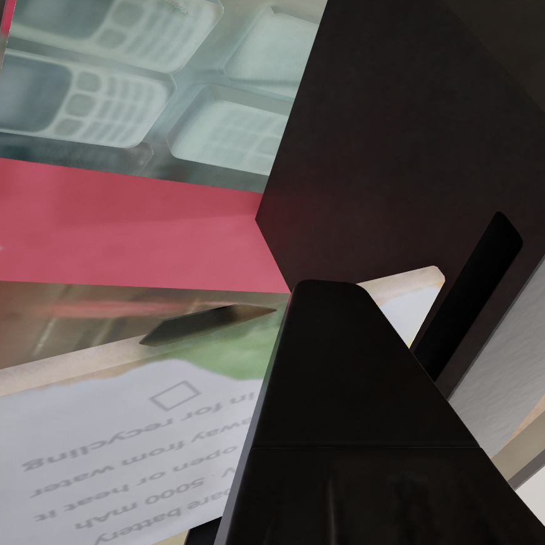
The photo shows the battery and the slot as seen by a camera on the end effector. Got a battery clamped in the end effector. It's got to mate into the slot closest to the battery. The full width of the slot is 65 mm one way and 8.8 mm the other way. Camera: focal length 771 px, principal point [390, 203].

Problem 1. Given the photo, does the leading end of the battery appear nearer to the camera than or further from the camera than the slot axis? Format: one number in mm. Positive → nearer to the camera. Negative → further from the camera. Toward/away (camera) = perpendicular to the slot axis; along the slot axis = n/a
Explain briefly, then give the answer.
Leading end at [387, 376], slot at [442, 336]
Gap along the axis ≈ 13.4 mm
Pushed straight in, it lands at [442, 363]
Its miss has a component of 6.5 px further from the camera
Scale that way ≈ 2.87 px/mm
Offset = 6.5 / 2.87 = 2.3 mm
Final answer: -2.3
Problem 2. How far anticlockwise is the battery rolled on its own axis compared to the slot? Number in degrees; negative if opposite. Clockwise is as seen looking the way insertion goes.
+1
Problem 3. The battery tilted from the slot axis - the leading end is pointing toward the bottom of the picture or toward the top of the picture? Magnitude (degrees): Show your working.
Leading end at [387, 376]
50 mm back along its center line: [134, 459]
If it were straight, that would be at [127, 437]
The difference has a component of 23.6 px toward the bottom of the picture
At about 6.51 px/mm, that's 23.6 / 6.51 = 3.6 mm
Its back end leans asin(3.6 / 50) = 4° that way, so its leading end points toward the top of the picture
Final answer: 4° up
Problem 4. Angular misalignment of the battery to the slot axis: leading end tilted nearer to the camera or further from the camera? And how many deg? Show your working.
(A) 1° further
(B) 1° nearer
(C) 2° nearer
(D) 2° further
Leading end at [387, 376]
50 mm back along its center line: [134, 459]
If it were straight, that would be at [127, 437]
The difference has a component of 2.5 px nearer to the camera
At about 1.57 px/mm, that's 2.5 / 1.57 = 1.6 mm
Its back end leans asin(1.6 / 50) = 2° that way, so its leading end points further from the camera
Final answer: D
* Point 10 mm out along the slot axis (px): [402, 345]
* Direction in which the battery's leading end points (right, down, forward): [0.79, -0.13, 0.59]
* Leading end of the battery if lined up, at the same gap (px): [388, 348]
